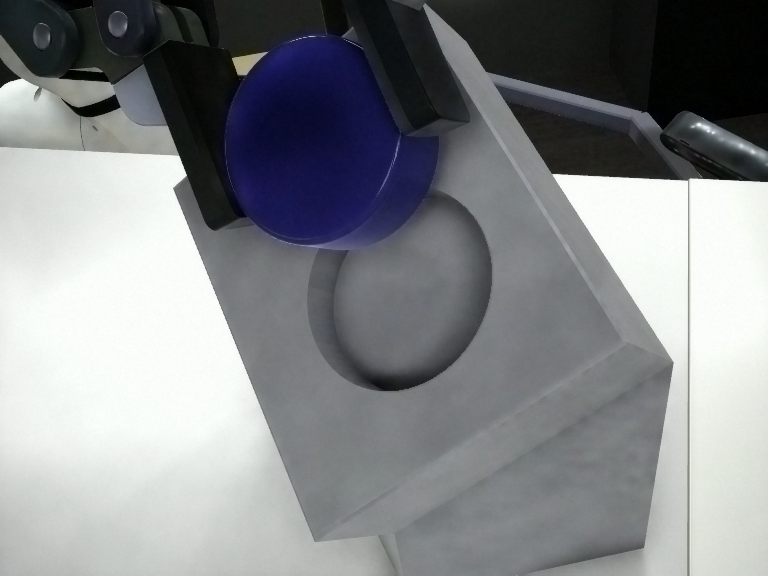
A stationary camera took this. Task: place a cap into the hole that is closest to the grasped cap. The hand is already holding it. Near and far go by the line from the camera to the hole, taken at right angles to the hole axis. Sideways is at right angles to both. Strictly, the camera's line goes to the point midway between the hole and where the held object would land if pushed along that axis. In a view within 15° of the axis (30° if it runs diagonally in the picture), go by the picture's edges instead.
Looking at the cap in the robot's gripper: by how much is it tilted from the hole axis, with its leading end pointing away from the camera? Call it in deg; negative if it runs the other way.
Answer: 8.3
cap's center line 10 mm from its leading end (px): (323, 145)

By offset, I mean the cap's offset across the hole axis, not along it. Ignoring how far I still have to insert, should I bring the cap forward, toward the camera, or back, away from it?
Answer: I should bring it forward.

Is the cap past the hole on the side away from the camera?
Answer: Yes
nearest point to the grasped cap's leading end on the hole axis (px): (378, 281)
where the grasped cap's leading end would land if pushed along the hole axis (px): (364, 160)

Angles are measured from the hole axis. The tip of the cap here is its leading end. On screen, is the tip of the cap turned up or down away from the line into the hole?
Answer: up
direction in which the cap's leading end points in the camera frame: [0.46, -0.02, 0.89]
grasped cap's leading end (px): (348, 151)
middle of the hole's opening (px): (394, 286)
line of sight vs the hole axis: 32.7°
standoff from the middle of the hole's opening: 0.0061 m
